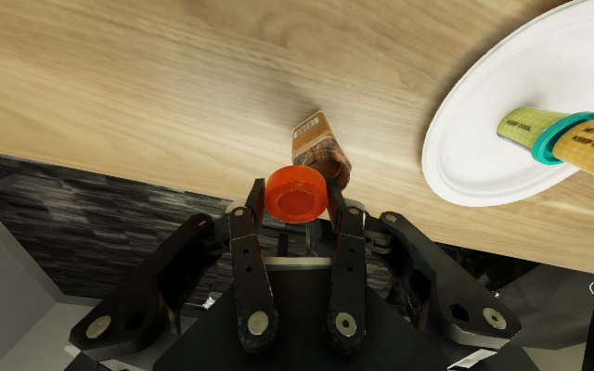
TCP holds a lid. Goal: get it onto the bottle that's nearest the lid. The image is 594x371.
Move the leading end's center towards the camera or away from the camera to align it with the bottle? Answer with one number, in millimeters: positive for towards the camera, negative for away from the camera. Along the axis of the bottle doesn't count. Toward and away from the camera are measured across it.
+0.2
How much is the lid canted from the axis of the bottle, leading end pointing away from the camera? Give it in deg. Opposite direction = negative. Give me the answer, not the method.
-8
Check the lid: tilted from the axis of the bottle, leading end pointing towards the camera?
Yes
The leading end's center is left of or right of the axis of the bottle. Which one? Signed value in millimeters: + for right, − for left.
-23.2
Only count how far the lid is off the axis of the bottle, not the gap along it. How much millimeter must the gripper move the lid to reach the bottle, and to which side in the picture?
23.2 mm to the right
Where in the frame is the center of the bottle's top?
[325, 179]
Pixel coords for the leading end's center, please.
[295, 188]
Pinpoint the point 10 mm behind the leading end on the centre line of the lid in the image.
[296, 198]
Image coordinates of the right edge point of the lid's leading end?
[325, 185]
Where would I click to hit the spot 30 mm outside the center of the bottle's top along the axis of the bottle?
[331, 204]
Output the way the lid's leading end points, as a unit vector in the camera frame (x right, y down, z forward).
[-0.03, -0.68, 0.73]
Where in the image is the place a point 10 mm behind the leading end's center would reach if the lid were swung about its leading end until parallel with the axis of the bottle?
[295, 197]
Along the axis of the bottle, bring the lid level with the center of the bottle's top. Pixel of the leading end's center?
[295, 182]
